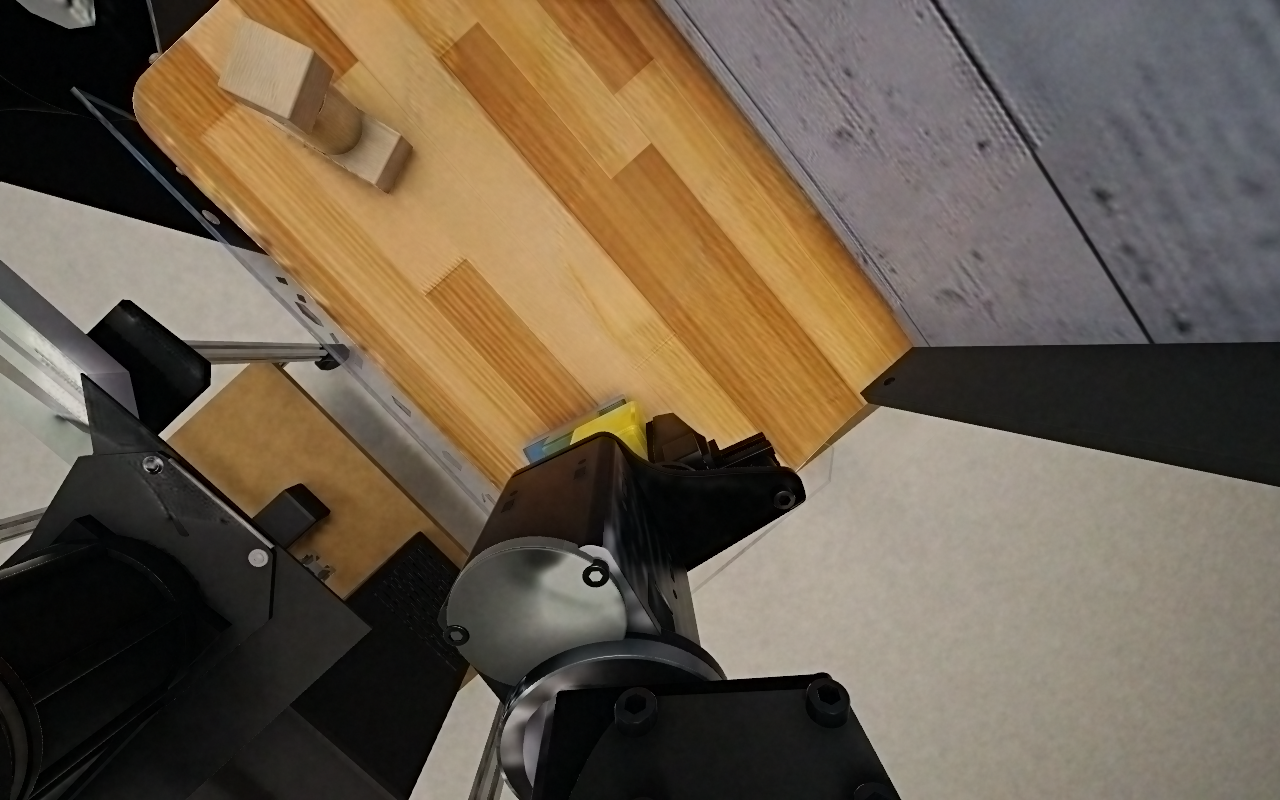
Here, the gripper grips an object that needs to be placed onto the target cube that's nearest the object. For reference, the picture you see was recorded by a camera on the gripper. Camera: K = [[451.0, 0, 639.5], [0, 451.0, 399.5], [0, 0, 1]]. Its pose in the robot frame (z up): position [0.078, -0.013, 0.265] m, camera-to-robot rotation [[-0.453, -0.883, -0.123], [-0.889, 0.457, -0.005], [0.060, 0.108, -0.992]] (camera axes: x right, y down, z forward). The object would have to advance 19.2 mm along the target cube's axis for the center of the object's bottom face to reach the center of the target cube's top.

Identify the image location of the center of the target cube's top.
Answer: [583, 462]
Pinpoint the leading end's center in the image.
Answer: [620, 444]
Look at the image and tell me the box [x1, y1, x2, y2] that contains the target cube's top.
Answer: [539, 419, 625, 504]
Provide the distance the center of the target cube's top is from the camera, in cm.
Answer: 21.3 cm
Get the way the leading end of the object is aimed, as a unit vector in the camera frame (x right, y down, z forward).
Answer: [-0.02, -0.31, 0.95]
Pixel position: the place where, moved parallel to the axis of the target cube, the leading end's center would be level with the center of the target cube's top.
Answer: [620, 435]
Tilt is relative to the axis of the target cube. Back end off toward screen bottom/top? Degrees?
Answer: Toward screen bottom, 12°
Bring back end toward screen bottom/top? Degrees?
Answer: Toward screen top, 12°
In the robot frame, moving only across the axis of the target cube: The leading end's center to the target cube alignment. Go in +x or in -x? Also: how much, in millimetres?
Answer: 3.2 mm -x
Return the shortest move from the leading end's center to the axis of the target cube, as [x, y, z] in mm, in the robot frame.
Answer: [-3.2, 20.9, 0.0]
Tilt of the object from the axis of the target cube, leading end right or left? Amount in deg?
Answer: 2° right
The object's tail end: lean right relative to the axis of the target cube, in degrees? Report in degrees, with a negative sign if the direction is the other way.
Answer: -2
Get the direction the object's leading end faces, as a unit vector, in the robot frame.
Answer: [0.17, -0.12, -0.98]
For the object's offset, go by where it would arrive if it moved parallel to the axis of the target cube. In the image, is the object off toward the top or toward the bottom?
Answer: Top
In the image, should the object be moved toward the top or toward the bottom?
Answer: Bottom
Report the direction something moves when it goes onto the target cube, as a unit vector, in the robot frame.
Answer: [0.00, 0.00, -1.00]
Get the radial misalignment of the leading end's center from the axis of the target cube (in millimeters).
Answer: 21.2
